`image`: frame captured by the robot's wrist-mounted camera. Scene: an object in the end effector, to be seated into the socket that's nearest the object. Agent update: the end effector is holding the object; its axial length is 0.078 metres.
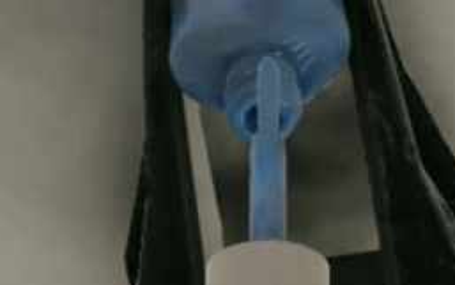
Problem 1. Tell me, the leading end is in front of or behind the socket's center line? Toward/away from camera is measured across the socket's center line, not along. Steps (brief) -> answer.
Leading end at (268, 59), socket at (263, 120)
Gap along the axis ≈ 9.1 mm
Pushed straight in, it lands at (265, 24)
Its miss has a component of 95.3 px toward the viewer
Scale that way ≈ 5.37 px/mm
Offset = 95.3 / 5.37 = 17.7 mm
=> In front
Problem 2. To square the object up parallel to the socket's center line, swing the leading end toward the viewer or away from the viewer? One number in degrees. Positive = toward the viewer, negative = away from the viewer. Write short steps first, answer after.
Leading end at (268, 59)
30 mm back along its center line: (267, 240)
If it were straight, that would be at (280, 192)
The difference has a component of 55.4 px away from the viewer
At about 5.67 px/mm, that's 55.4 / 5.67 = 9.8 mm
Its back end leans asin(9.8 / 30) = 19° that way, so its leading end points toward the viewer
=> -19
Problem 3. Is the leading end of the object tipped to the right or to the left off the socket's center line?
Right
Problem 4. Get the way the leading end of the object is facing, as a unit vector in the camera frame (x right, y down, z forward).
[0.01, -0.93, 0.38]
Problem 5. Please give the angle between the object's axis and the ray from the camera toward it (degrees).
53°
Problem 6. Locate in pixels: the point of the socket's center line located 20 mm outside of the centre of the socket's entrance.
(270, 200)
